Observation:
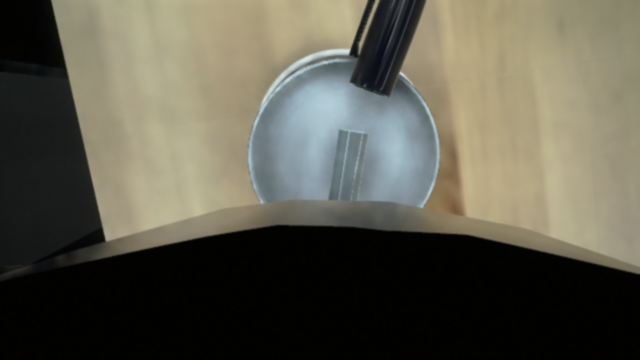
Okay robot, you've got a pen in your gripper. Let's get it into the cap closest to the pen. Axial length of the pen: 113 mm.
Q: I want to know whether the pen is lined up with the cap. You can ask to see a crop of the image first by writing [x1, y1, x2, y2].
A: [280, 70, 430, 220]
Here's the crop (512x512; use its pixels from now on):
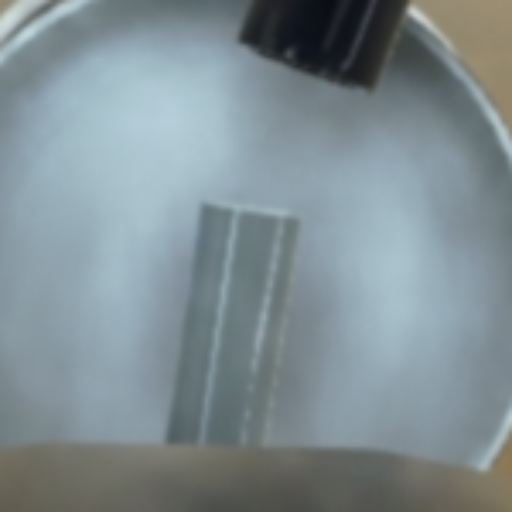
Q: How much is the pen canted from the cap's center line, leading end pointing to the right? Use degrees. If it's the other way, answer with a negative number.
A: -12
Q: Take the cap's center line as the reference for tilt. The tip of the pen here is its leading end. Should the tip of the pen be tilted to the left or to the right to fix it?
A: The tip should be tilted to the right.
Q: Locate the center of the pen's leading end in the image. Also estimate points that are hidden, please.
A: [251, 209]
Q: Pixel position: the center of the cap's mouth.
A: [304, 69]
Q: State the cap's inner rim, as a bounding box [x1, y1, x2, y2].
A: [249, 48, 360, 90]
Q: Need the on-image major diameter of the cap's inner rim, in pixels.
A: 119
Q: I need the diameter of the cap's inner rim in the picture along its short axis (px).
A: 5
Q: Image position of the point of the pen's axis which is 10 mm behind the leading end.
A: [233, 321]
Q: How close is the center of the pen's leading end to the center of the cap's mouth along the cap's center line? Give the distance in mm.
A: 13 mm
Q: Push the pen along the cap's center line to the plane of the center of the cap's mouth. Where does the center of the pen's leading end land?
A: [304, 69]
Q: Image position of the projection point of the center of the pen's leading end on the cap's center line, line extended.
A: [251, 209]
